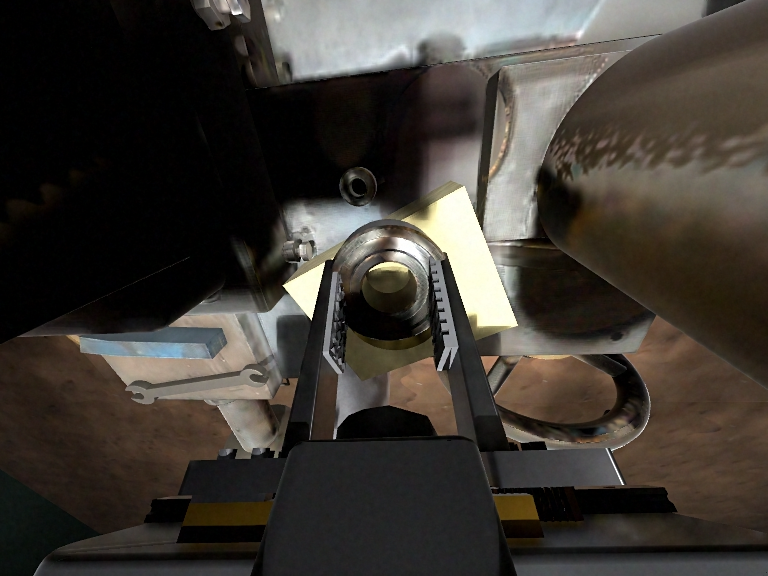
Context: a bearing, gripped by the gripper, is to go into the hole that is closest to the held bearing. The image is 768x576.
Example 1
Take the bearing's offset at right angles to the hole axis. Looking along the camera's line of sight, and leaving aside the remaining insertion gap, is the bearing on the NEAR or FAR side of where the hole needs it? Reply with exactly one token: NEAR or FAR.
NEAR
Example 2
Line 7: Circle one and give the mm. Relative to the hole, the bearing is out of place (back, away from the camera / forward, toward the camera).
Forward, toward the camera, 25 mm
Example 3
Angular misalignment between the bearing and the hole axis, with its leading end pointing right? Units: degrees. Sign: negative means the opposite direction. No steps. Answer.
-4
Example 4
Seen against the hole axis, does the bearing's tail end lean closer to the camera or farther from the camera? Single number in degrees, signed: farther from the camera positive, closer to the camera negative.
-6
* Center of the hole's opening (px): [393, 312]
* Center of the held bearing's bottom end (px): [388, 272]
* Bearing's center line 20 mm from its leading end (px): [389, 287]
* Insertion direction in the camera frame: [0.06, -0.47, 0.88]
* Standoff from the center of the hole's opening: 3 mm
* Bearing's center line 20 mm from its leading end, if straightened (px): [386, 292]
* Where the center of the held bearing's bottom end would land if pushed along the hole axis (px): [388, 269]
